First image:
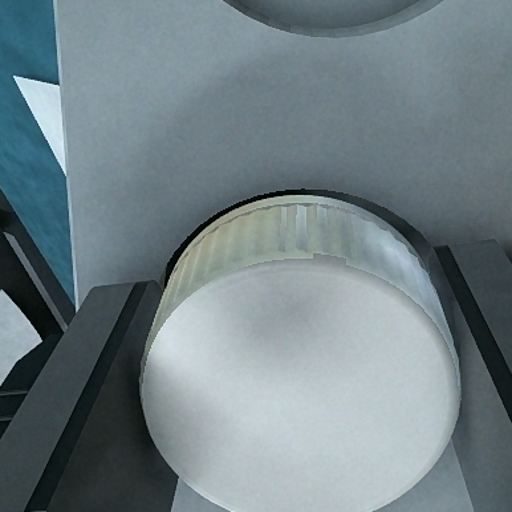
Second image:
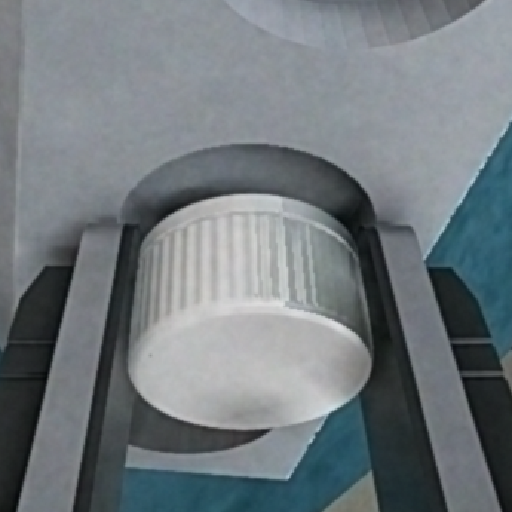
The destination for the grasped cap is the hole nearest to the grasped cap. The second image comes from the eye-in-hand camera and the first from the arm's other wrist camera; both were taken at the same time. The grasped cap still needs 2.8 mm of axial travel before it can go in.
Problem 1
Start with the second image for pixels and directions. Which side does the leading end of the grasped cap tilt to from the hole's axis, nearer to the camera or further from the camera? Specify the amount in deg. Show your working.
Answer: Leading end at (248, 266)
10 mm back along its center line: (249, 330)
If it were straight, that would be at (249, 330)
The difference has a component of 0.1 px further from the camera
At about 4.04 px/mm, that's 0.1 / 4.04 = 0.0 mm
Its tail end leans asin(0.0 / 10) = 0° that way
=> 0°
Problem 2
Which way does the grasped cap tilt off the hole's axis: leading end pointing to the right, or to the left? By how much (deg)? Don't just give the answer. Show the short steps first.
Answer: Leading end at (248, 266)
10 mm back along its center line: (249, 330)
If it were straight, that would be at (249, 330)
The difference has a component of 0.6 px to the right
At about 7.34 px/mm, that's 0.6 / 7.34 = 0.1 mm
Its tail end leans asin(0.1 / 10) = 1° that way, so its leading end points to the left
=> Left, 1°
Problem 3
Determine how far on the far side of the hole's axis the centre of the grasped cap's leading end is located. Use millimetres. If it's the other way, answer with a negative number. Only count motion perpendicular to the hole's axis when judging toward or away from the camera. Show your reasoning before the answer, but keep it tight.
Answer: The second image: leading end at (248, 266), hole at (247, 236)
The first image: leading end at (299, 324), hole at (304, 336)
Let g be the gap along the axis, d the offset away from the second image's camera, and s the offset to the right in the second image
s ≈ 0.1 mm
In the second image it looks 4.3 mm out along the axis: 0.8 g + 0.61 d = 4.3
In the first image it looks -1.5 mm out along the axis: 0.5 g - 0.86 d + 0.13 s = -1.5
Solving: g = 2.8 mm, d = 3.4 mm
=> 3.4
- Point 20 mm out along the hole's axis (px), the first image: (307, 439)
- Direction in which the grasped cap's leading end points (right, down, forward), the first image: [0.03, -0.37, 0.93]
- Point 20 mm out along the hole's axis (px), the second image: (249, 370)
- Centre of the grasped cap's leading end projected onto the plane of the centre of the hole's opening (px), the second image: (247, 250)
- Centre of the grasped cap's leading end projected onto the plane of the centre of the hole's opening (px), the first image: (299, 313)
